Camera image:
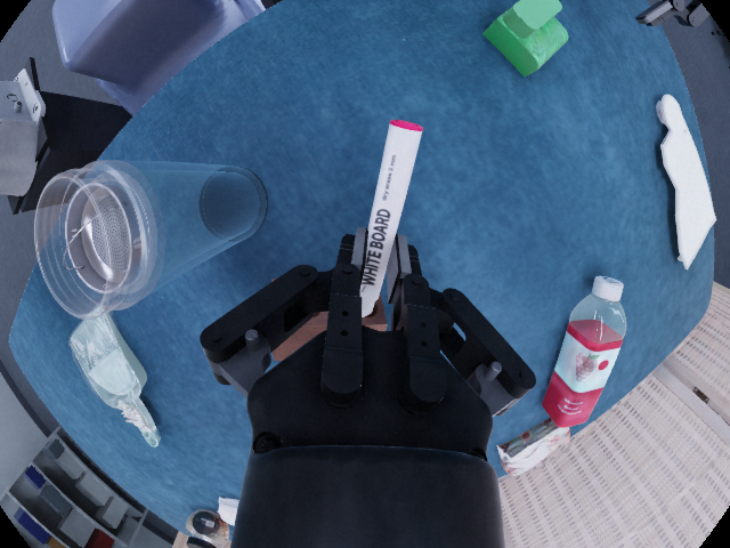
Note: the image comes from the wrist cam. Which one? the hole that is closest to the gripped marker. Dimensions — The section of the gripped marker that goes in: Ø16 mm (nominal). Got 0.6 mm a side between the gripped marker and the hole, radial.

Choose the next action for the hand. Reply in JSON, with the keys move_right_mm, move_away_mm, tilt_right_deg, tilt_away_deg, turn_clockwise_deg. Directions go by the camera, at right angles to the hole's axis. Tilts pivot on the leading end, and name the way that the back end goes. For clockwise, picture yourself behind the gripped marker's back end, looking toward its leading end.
{"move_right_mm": 1.9, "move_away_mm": 7.3, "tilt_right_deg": 0, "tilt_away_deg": -6, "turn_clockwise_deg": 0}
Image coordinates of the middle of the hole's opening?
(366, 308)
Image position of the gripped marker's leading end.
(361, 314)
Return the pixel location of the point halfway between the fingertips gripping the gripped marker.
(377, 250)
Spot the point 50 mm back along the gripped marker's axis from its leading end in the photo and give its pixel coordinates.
(375, 256)
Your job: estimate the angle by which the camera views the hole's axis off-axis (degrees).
40°
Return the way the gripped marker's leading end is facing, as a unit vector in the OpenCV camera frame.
[-0.17, 0.77, 0.61]
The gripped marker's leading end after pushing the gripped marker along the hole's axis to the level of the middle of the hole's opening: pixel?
(361, 315)
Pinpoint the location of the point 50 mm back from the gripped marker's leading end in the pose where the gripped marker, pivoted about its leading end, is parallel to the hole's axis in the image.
(374, 261)
